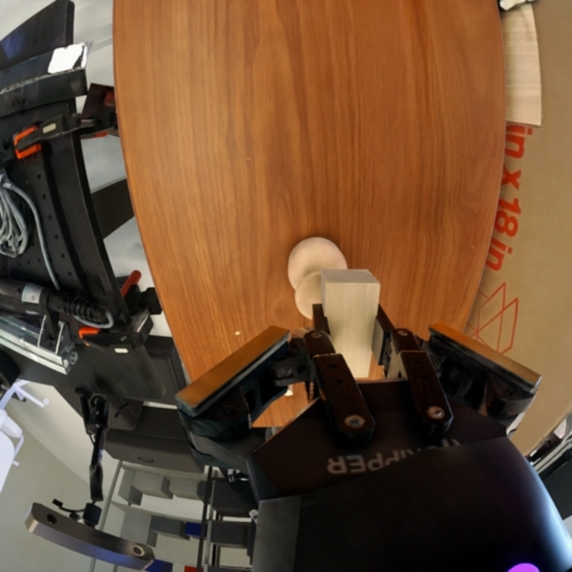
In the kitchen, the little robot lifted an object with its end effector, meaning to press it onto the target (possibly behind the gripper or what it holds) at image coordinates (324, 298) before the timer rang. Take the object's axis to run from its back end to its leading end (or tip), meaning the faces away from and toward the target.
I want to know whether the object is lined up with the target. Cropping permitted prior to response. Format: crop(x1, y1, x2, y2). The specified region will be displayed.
crop(270, 210, 420, 360)
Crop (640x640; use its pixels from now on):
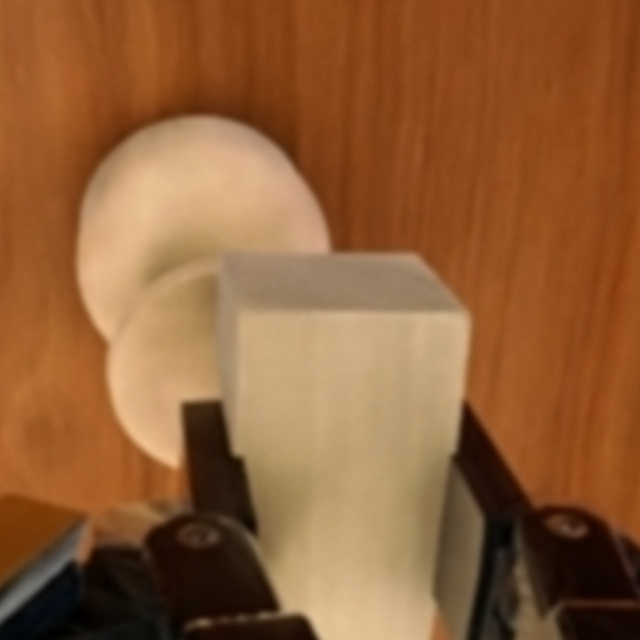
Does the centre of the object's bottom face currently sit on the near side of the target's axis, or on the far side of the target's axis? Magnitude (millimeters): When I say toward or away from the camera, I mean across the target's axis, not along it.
4.8 mm to the far side
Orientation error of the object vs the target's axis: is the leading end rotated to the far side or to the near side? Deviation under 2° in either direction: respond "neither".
Far side
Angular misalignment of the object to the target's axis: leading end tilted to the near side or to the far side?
Far side
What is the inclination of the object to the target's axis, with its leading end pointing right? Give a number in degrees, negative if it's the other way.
0
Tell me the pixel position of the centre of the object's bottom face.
(307, 444)
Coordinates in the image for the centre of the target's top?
(234, 378)
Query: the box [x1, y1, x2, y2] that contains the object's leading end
[205, 250, 417, 613]
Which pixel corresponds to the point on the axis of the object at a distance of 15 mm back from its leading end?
(321, 488)
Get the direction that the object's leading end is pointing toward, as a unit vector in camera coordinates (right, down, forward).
[0.05, -0.32, 0.95]
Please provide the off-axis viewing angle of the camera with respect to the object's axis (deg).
26
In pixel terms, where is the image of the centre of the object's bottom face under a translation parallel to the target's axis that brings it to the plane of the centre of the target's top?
(289, 387)
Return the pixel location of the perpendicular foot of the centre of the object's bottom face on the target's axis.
(249, 435)
